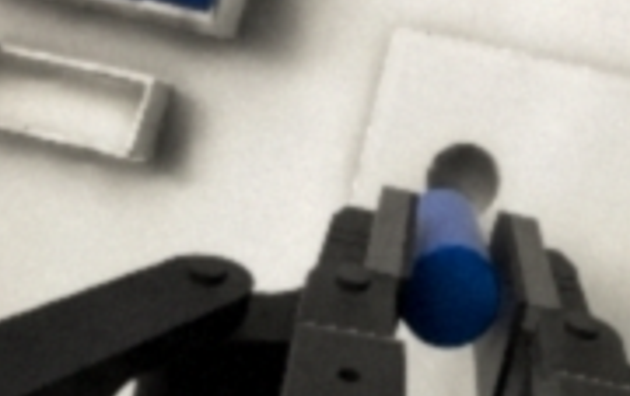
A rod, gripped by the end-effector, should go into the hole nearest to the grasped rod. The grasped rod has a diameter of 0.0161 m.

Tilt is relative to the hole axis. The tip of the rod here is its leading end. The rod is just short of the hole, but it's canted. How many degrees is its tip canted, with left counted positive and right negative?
+3°

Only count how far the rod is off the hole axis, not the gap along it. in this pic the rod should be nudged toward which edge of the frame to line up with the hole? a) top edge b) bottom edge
a

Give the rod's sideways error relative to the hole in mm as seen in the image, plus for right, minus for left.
-5.0 mm

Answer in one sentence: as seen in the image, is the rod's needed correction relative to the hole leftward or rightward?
Its needed correction is rightward.

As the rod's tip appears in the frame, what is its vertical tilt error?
Tip tilted up
